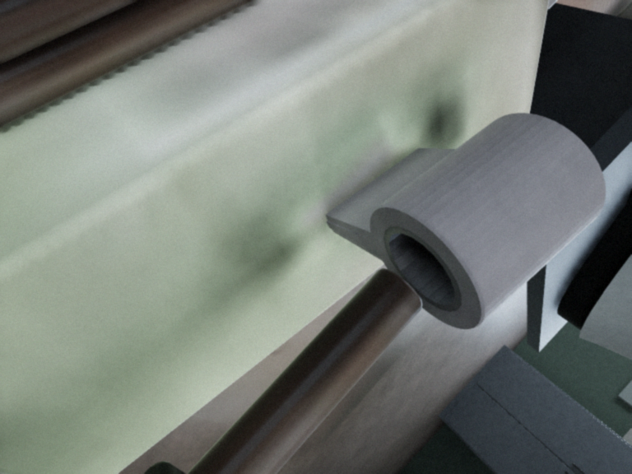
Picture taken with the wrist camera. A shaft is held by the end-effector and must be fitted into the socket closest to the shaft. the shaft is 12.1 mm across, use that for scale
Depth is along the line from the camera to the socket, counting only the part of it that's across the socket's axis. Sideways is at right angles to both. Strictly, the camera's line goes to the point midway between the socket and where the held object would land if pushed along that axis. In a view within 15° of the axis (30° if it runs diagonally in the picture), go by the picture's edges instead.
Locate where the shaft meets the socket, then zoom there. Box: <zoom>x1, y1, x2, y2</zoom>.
<zoom>200, 160, 480, 440</zoom>
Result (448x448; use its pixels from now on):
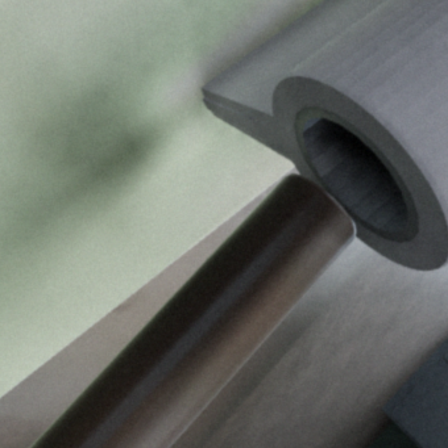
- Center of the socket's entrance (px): [352, 175]
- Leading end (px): [323, 202]
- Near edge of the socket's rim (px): [376, 155]
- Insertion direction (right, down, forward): [0.78, -0.57, 0.27]
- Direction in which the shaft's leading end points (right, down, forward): [0.69, -0.69, 0.22]
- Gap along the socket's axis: 0.003 m
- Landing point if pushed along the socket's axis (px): [339, 189]
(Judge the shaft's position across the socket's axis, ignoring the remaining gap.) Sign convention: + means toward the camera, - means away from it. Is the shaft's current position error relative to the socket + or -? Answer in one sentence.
The error is -.
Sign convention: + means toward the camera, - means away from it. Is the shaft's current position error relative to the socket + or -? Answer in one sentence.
The error is -.
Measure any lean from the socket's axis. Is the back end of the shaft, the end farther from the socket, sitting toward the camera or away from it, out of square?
Away from it
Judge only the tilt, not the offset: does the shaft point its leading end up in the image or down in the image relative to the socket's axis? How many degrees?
8 degrees up
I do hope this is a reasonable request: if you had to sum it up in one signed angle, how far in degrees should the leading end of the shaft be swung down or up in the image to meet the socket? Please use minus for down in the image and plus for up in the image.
-8°
